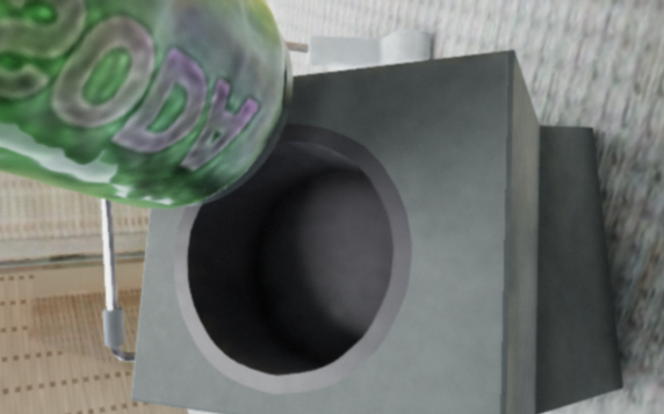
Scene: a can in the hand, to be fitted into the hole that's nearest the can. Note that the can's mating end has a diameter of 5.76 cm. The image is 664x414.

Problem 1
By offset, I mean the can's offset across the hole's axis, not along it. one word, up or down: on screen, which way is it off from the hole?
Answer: up
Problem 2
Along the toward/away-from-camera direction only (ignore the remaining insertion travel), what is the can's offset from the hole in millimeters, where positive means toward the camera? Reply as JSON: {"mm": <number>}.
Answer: {"mm": -26.5}
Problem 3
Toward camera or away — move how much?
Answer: 26.5 mm toward the camera.
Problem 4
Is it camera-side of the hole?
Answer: No.
